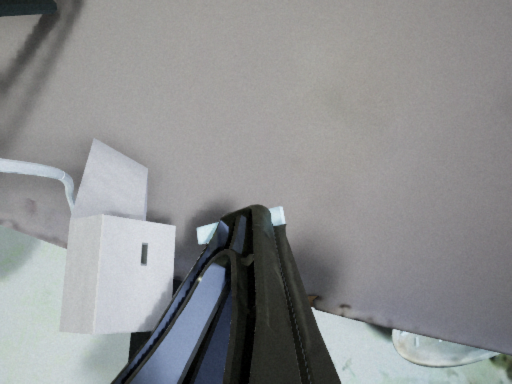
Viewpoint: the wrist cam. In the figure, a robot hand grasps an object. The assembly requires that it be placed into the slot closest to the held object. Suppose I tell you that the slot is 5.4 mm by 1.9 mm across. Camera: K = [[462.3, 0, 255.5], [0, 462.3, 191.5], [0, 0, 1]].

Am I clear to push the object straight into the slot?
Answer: Not yet. Swing the object's tail end 5 degrees down in the image and 4 degrees farther from the camera, pivoting on its leading end. Roll it 4 degrees clockwise, as seen from its tail end. Move the object 4 mm down in the image and 8 mm closer to the camera. Then push it straight in.
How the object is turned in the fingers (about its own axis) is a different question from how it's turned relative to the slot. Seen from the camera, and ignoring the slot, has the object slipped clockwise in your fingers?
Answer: No
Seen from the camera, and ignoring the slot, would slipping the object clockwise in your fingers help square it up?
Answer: Yes
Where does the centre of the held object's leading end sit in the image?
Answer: (198, 236)
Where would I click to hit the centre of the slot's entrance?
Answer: (144, 254)
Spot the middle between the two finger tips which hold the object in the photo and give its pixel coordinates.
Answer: (252, 217)
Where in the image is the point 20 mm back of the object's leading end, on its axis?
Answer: (248, 223)
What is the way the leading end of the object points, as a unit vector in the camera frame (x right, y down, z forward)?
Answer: [-0.72, 0.23, 0.66]
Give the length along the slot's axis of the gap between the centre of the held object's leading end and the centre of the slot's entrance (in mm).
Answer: 14
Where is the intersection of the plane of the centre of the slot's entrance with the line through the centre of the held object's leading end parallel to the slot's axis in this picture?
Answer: (166, 239)
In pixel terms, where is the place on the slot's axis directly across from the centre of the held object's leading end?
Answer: (177, 251)
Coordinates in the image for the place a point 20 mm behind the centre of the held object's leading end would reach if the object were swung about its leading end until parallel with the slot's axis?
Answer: (253, 230)
